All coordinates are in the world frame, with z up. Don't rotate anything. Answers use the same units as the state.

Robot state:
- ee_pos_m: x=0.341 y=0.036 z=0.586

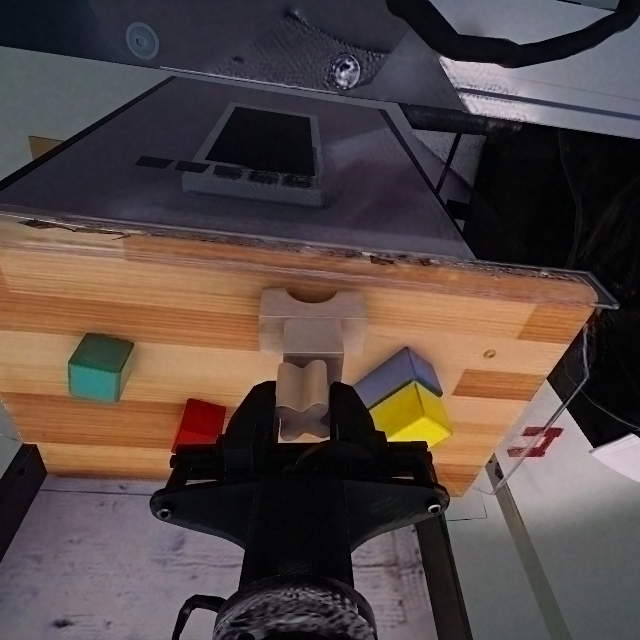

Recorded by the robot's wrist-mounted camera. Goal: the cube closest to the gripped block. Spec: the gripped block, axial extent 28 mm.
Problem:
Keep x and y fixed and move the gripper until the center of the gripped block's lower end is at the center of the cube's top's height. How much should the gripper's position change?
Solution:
x=0.000 y=0.000 z=-0.003
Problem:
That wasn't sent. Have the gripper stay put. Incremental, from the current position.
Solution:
x=0.000 y=0.000 z=0.000
